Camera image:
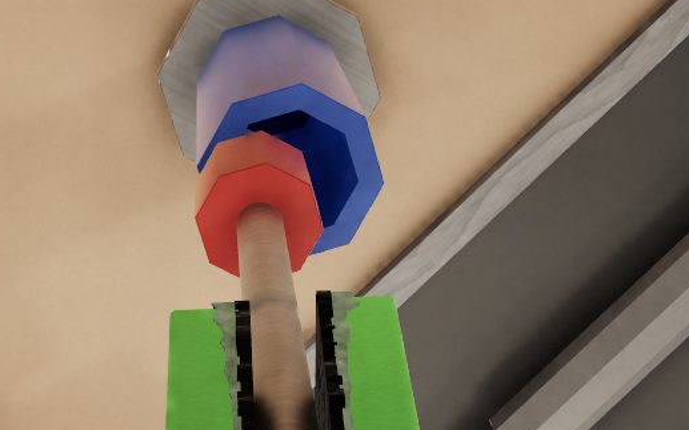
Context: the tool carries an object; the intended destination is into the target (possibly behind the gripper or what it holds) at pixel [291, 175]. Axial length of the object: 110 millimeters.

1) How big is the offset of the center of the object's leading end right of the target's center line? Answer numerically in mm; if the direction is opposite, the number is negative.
-6.6

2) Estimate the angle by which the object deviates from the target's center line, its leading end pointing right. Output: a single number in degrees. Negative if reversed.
0

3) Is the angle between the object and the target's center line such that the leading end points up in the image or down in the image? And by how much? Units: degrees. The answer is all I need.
0 deg

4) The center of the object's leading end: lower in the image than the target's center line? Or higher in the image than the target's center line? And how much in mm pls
Higher, 1.0 mm

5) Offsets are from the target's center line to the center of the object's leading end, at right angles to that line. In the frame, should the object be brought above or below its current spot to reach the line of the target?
Below

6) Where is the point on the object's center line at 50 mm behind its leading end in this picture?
[267, 288]

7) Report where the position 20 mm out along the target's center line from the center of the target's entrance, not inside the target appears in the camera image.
[299, 206]

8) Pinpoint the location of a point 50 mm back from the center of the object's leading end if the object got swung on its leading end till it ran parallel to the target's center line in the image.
[269, 285]

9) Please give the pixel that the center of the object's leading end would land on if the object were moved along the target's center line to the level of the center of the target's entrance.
[253, 171]

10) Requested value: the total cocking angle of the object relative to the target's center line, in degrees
1 deg

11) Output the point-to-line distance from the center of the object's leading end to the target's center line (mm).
6.6 mm
